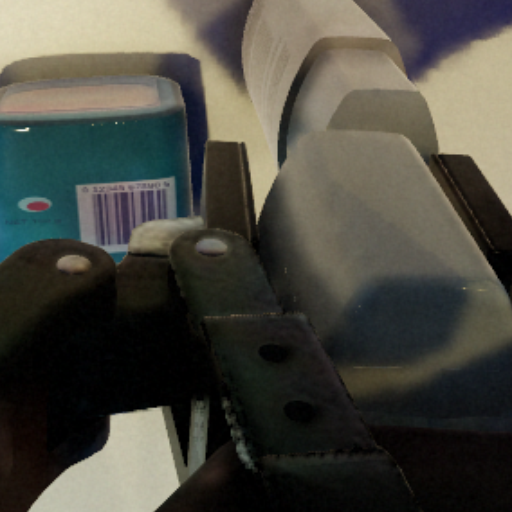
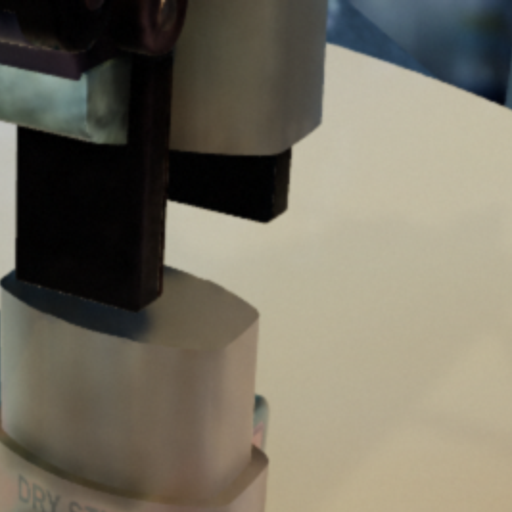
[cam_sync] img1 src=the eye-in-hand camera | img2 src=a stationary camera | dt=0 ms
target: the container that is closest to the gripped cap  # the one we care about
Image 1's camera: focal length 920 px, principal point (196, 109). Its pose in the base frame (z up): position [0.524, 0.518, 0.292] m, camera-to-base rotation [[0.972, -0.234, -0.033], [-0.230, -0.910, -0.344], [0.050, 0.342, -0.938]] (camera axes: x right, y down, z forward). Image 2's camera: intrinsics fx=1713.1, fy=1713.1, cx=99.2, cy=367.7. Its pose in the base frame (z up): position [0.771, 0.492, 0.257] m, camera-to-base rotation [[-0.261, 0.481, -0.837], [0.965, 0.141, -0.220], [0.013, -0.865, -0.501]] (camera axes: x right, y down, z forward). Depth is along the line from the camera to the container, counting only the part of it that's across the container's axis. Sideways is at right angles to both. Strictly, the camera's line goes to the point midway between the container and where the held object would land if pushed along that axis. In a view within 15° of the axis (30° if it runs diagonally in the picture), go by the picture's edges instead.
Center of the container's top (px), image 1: (373, 188)
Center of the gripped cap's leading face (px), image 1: (339, 258)
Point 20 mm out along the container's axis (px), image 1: (401, 238)
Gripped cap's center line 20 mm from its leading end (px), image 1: (366, 331)
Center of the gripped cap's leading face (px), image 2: (166, 110)
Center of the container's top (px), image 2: (127, 296)
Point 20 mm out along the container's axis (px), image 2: (130, 174)
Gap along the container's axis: 26 mm
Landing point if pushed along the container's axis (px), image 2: (160, 266)
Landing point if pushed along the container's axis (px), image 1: (312, 190)

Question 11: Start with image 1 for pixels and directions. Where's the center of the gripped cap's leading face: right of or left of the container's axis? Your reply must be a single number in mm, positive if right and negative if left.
-11

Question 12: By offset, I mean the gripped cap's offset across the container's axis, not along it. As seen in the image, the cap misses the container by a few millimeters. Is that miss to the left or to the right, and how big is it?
To the left, 11 mm

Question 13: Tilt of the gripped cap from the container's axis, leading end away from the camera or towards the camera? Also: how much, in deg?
1° towards

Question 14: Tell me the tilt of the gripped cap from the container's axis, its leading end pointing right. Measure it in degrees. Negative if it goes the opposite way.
+1

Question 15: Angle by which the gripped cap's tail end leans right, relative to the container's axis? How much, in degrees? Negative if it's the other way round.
-1
